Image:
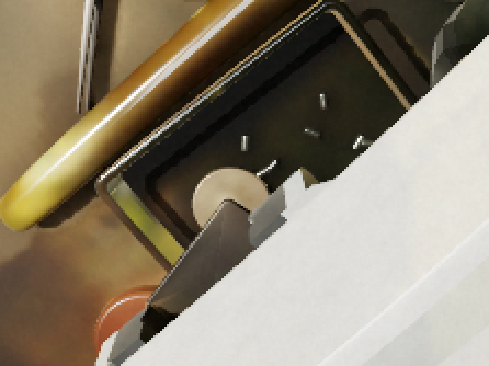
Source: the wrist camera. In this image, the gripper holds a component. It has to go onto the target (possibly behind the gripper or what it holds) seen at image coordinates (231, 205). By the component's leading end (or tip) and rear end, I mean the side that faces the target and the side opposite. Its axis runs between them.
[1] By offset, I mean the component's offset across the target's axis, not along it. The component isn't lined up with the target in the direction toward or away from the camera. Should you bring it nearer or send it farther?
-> Nearer
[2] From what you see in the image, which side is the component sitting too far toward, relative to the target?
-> The left
